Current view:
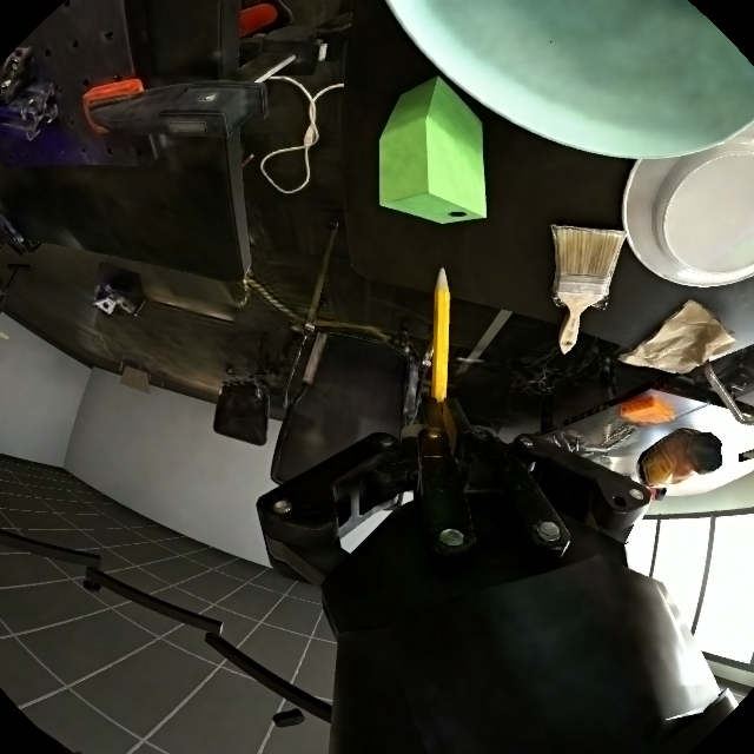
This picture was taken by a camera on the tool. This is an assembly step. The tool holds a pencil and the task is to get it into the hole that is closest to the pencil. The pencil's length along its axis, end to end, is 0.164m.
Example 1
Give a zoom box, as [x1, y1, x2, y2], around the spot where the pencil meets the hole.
[390, 170, 530, 310]
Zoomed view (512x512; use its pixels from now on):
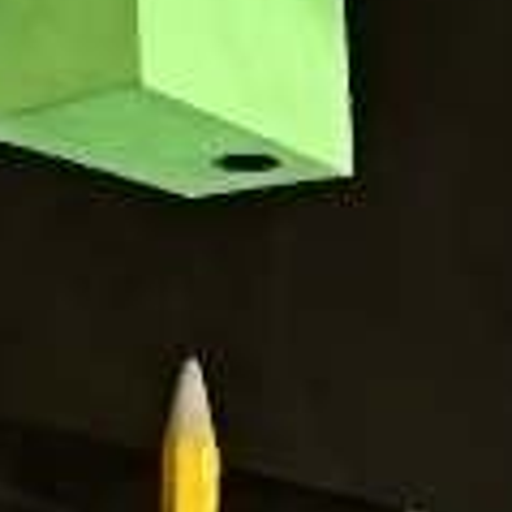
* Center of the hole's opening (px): [245, 162]
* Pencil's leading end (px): [190, 343]
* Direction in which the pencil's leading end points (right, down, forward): [0.02, -0.99, -0.12]
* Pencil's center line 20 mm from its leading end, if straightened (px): [190, 486]
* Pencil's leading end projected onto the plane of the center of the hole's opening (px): [188, 162]
